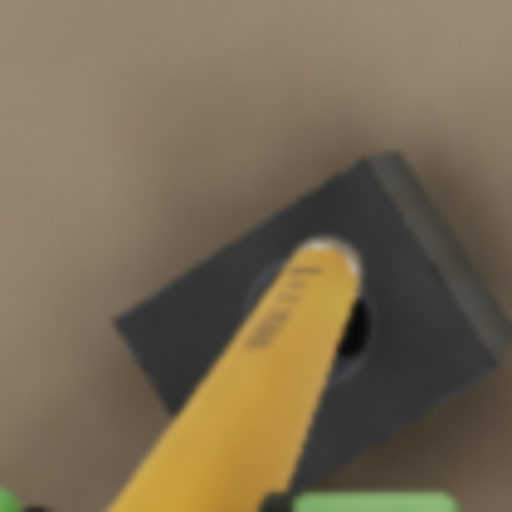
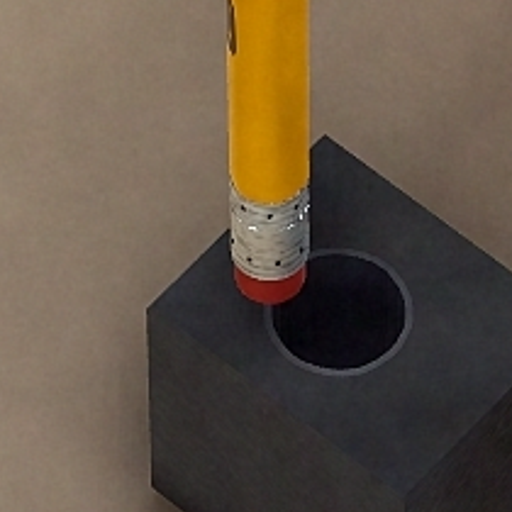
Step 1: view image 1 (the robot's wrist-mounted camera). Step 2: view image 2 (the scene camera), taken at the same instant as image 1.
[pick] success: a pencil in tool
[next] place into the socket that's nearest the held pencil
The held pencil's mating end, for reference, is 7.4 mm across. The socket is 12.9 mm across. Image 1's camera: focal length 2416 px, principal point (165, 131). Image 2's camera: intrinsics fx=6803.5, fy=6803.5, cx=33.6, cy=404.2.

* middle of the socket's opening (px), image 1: (308, 322)
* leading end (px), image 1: (327, 269)
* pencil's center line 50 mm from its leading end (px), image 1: (299, 322)
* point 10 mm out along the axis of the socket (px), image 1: (295, 331)
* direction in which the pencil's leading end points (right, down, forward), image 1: [0.11, -0.03, 0.99]
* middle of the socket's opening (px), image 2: (338, 311)
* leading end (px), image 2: (270, 278)
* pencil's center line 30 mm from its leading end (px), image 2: (268, 85)
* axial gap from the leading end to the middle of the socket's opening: 4.7 mm
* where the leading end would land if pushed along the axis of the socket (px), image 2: (270, 303)
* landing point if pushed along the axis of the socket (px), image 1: (333, 265)
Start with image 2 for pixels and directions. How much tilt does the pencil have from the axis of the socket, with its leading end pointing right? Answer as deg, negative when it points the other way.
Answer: 0.5
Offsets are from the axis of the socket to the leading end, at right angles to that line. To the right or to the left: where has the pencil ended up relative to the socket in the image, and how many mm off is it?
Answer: To the left, 6.5 mm
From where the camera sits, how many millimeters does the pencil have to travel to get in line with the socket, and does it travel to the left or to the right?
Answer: 6.5 mm, to the right
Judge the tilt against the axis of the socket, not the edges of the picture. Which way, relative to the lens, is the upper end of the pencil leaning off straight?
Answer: Away from the lens
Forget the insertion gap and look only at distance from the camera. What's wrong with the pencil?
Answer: Too far from the camera.
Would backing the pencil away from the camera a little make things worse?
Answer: Yes
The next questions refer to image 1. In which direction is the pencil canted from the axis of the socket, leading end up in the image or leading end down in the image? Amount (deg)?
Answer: up, 0.9 degrees
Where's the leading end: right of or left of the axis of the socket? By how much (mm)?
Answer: right, 2.6 mm
